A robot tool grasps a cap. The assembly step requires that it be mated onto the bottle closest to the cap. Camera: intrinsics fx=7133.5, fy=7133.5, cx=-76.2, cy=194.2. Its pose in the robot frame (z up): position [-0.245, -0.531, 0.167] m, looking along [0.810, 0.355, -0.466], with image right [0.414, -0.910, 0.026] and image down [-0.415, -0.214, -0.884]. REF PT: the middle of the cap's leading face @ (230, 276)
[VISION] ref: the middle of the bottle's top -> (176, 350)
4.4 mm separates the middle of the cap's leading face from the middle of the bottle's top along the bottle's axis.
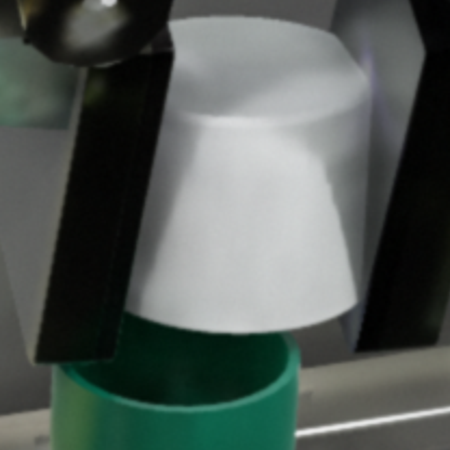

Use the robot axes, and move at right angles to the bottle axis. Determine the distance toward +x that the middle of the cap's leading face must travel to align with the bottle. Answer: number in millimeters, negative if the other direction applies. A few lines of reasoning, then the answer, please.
Move to the right ≈ -4.0 mm, along [0.36, -0.93, 0.00]
Move further from the camera ≈ -5.1 mm, along [0.93, 0.36, 0.00]
x: -4.0 × 0.36 + -5.1 × 0.93 = -6.2 mm
Final answer: -6.2
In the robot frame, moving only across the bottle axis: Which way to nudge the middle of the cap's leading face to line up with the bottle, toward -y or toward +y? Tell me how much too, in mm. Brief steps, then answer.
Move to the right ≈ -4.0 mm, along [0.36, -0.93, 0.00]
Move further from the camera ≈ -5.1 mm, along [0.93, 0.36, 0.00]
y: -4.0 × -0.93 + -5.1 × 0.36 = 1.9 mm
Final answer: +y, 1.9 mm
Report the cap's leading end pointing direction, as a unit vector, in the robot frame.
[-0.07, -0.04, -1.00]
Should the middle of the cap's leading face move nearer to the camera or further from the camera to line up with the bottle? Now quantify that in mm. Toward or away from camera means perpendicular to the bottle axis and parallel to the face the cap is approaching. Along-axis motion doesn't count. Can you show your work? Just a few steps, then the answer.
Leading end at (230, 276), bottle at (176, 350)
Gap along the axis ≈ 4.4 mm
Pushed straight on, it lands at (227, 323)
Its miss has a component of 30.1 px further from the camera
Scale that way ≈ 5.89 px/mm
Offset = 30.1 / 5.89 = 5.1 mm
Final answer: Nearer, 5.1 mm
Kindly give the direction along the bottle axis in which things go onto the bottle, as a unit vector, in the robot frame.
[0.00, 0.00, -1.00]
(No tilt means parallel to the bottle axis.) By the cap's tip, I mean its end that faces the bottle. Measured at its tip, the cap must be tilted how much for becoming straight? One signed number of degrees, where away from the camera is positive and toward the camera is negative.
+4°
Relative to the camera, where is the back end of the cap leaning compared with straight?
Away from the camera
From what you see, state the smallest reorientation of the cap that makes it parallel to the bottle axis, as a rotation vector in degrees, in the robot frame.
[2, -4, 0]
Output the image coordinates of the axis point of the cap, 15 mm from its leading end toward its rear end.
(236, 107)
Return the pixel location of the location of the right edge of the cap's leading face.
(370, 282)
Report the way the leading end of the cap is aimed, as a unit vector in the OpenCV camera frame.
[-0.02, 0.92, 0.40]
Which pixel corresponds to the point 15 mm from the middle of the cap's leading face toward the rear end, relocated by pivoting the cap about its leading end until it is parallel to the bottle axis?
(238, 113)
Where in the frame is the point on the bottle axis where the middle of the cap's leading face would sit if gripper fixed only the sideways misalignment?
(178, 303)
